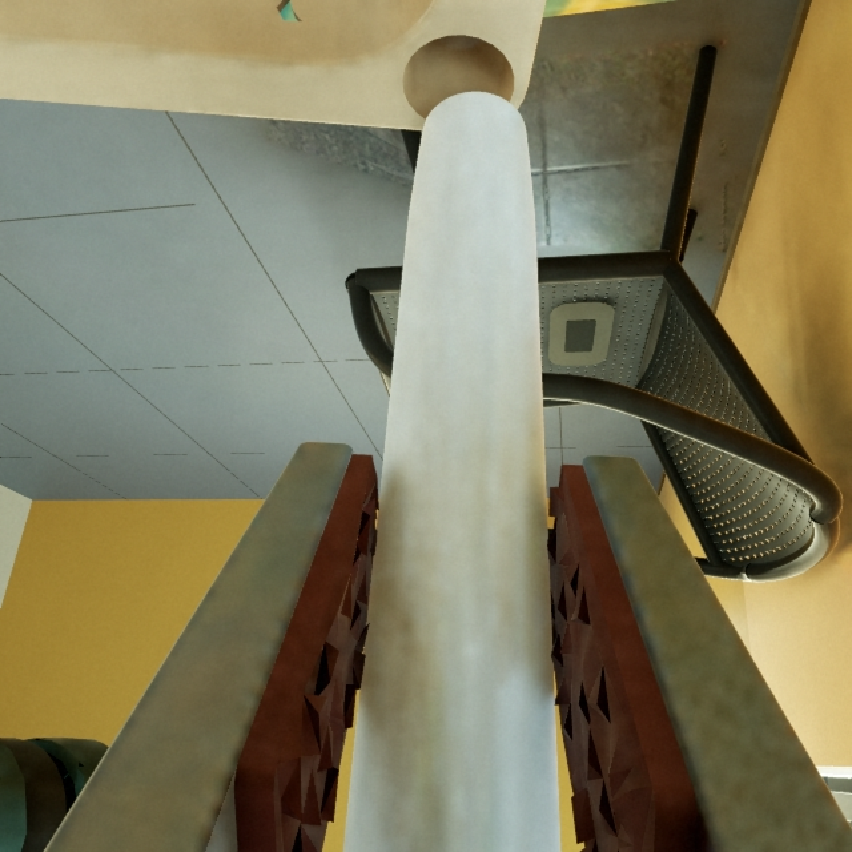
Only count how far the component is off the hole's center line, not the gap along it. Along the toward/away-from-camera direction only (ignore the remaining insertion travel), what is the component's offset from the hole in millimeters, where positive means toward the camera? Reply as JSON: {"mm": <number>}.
{"mm": -3.1}
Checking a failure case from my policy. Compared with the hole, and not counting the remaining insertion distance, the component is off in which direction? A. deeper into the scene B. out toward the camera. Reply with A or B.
A
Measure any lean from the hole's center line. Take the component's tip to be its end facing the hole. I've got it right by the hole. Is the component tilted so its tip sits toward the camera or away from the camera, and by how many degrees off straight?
Tip away from the camera, 7°
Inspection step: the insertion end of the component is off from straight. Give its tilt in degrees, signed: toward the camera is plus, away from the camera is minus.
-7°
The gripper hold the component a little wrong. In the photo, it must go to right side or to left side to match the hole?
Left side
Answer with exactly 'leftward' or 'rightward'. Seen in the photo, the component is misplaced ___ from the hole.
rightward
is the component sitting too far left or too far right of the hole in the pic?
too far right
